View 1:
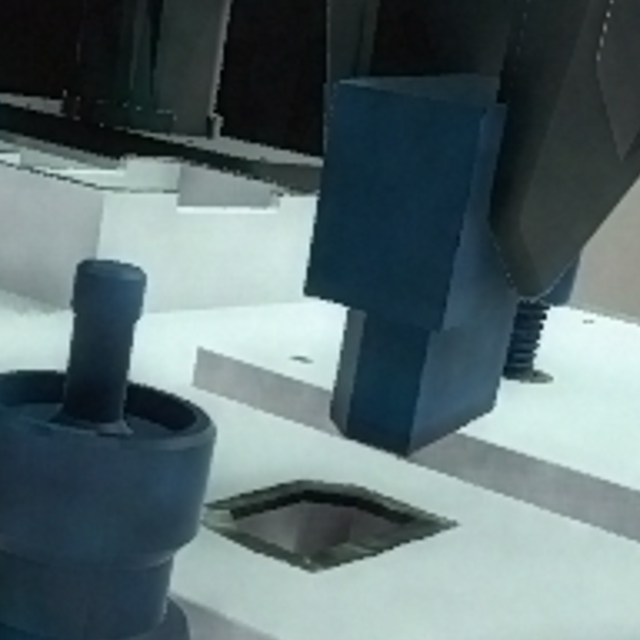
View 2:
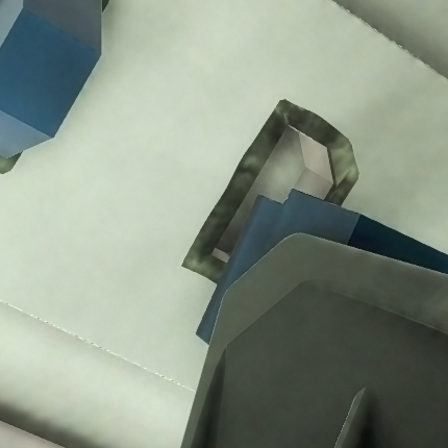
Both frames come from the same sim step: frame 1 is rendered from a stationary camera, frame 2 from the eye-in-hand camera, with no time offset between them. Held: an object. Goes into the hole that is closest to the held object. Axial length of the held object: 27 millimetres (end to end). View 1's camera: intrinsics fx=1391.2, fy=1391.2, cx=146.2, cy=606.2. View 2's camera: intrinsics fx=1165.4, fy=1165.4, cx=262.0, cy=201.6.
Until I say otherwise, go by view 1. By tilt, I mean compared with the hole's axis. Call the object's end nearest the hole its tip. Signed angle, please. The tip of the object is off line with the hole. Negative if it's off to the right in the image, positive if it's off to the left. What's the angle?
-2°
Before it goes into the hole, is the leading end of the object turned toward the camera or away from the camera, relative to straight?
away
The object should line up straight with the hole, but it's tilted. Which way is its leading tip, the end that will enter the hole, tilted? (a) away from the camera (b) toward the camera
a
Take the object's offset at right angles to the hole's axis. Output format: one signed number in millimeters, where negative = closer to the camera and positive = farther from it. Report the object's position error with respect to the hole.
5.9
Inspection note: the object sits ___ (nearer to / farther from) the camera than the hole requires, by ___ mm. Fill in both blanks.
Farther from, 5.9 mm
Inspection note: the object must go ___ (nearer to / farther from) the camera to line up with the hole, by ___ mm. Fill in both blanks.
Nearer to, 5.9 mm
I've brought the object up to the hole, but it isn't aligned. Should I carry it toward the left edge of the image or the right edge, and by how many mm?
The left edge, 5.6 mm
